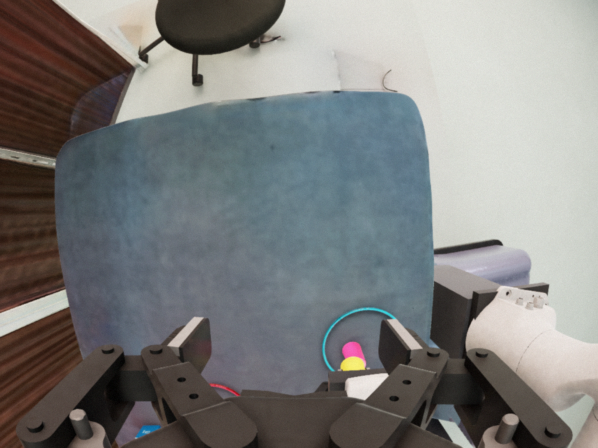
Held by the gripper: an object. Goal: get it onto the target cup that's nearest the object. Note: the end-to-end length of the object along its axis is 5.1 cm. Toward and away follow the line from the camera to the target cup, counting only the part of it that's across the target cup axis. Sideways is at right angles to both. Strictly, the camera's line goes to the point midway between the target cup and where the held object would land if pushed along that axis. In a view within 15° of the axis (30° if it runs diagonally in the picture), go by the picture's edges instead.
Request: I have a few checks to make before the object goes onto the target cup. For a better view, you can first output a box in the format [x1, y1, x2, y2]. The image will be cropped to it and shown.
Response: [290, 320, 390, 420]
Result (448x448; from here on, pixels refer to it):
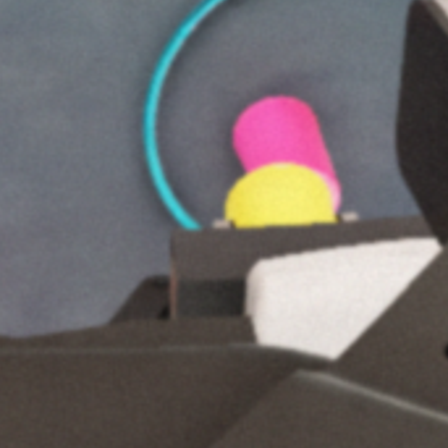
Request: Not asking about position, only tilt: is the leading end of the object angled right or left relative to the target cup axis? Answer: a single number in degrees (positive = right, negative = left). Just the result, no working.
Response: 3.2
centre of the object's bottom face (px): [278, 208]
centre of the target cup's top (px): [302, 202]
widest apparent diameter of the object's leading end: 108 px
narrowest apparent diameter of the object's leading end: 87 px
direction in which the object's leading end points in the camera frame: [0.05, -0.06, 1.00]
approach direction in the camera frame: [-0.01, -0.05, 1.00]
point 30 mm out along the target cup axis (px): [318, 246]
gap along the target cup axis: 3 mm
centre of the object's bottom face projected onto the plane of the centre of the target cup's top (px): [277, 204]
